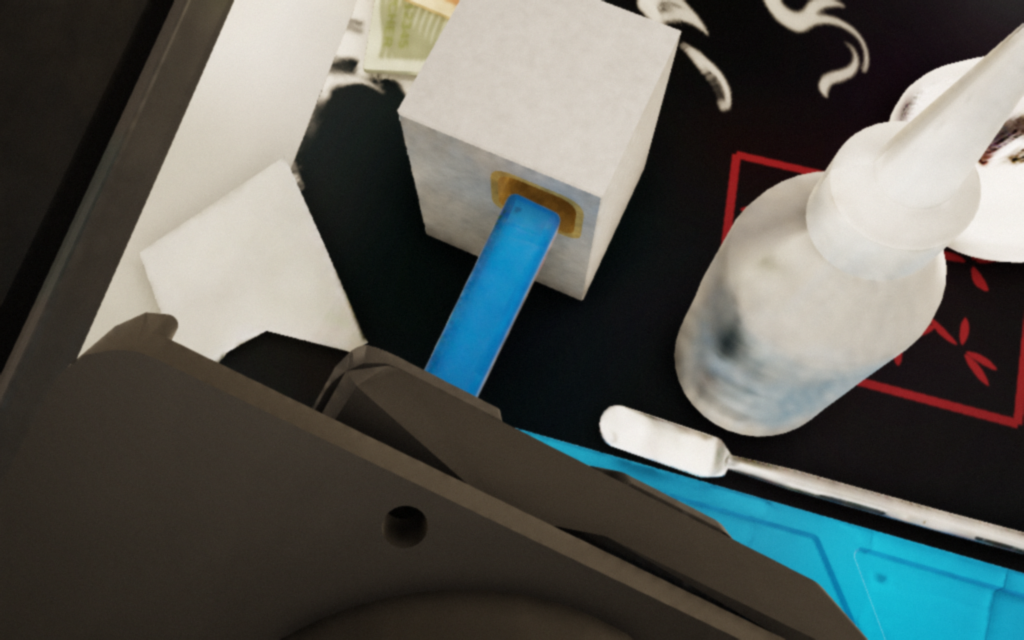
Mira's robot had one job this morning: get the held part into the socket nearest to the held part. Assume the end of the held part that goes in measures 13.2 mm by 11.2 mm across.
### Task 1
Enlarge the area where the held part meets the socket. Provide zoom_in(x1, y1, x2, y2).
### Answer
zoom_in(370, 150, 660, 440)
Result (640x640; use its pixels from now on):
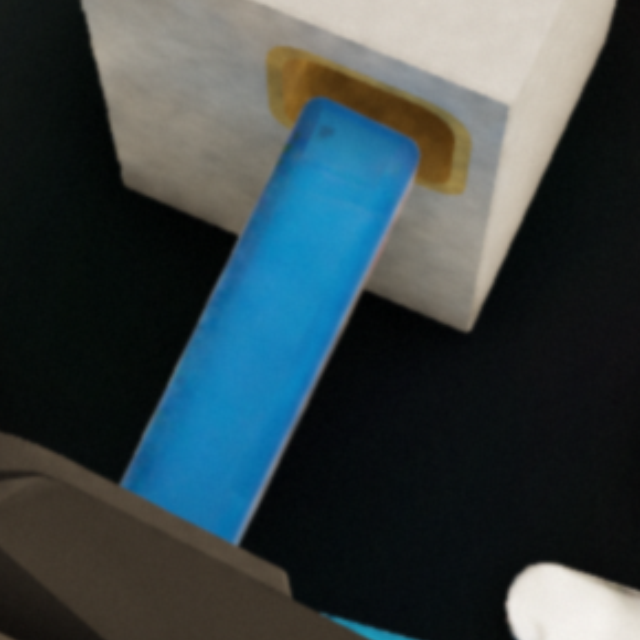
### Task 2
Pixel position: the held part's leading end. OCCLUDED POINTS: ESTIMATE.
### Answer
(364, 132)
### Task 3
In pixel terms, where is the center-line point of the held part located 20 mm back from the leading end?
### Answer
(286, 292)
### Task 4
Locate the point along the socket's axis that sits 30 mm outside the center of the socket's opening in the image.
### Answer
(241, 374)
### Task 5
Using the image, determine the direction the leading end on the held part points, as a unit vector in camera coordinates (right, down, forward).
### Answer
[0.40, -0.84, 0.38]
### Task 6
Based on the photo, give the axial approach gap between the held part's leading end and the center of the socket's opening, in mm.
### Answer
1 mm
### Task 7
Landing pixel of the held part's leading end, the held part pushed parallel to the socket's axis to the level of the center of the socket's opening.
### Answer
(369, 122)
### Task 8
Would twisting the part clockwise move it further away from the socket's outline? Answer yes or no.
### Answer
Yes
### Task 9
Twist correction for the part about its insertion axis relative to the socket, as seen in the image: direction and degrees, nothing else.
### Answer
counterclockwise 4°
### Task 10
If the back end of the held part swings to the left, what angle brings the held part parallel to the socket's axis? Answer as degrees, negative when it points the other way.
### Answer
0
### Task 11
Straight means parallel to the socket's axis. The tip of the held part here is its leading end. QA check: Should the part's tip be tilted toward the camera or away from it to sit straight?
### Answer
The tip should be tilted 6° toward the camera.
